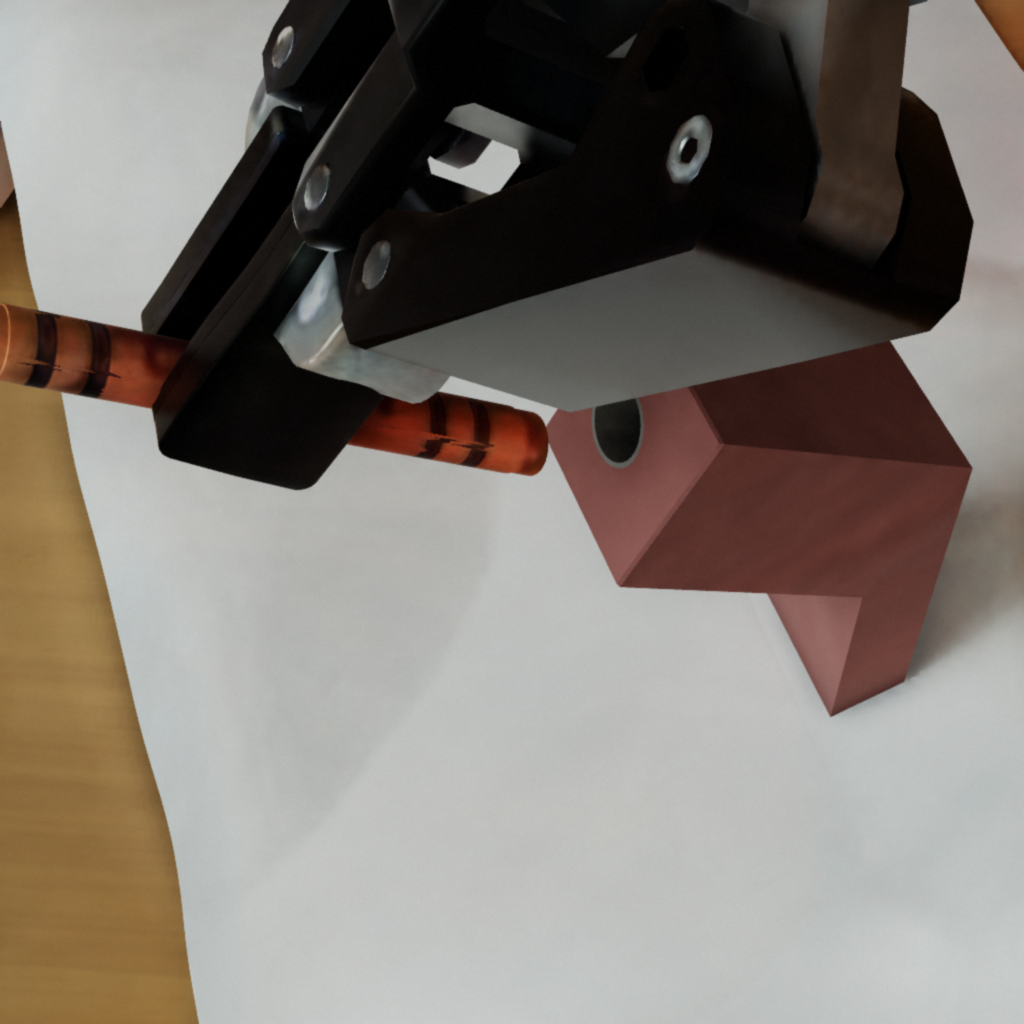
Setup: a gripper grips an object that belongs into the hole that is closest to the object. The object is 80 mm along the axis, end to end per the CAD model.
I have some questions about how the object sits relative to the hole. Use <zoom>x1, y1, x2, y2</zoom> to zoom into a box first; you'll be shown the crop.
<zoom>280, 140, 840, 700</zoom>
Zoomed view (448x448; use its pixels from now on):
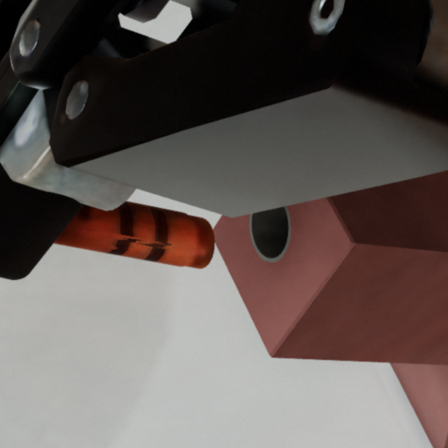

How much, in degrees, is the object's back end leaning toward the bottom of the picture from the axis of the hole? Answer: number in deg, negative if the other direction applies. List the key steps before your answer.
Leading end at [203, 243]
20 mm back along its center line: [98, 223]
If it were straight, that would be at [101, 234]
The difference has a component of 10.7 px toward the top of the picture
At about 6.17 px/mm, that's 10.7 / 6.17 = 1.7 mm
Its back end leans asin(1.7 / 20) = 5° that way, so its leading end points toward the bottom of the picture
=> -5

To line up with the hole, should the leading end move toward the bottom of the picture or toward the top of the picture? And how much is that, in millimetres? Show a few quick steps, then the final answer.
Leading end at [203, 243], hole at [269, 225]
Gap along the axis ≈ 18.7 mm
Pushed straight in, it lands at [291, 251]
Its miss has a component of 23.6 px toward the bottom of the picture
Scale that way ≈ 5.65 px/mm
Offset = 23.6 / 5.65 = 4.2 mm
=> 4.2 mm up

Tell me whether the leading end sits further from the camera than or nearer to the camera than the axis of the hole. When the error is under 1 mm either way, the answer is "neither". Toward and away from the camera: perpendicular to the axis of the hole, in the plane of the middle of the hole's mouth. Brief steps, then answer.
Leading end at [203, 243], hole at [269, 225]
Gap along the axis ≈ 18.7 mm
Pushed straight in, it lands at [291, 251]
Its miss has a component of 24.6 px nearer to the camera
Scale that way ≈ 3.39 px/mm
Offset = 24.6 / 3.39 = 7.3 mm
=> Nearer

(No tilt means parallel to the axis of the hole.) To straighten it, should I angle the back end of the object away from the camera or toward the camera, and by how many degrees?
Toward the camera, 5 degrees

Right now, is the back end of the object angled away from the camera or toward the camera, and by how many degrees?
Away from the camera, 5 degrees

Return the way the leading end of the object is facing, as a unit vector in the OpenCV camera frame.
[0.86, 0.15, 0.48]

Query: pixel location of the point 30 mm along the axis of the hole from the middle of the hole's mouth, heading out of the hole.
[127, 211]
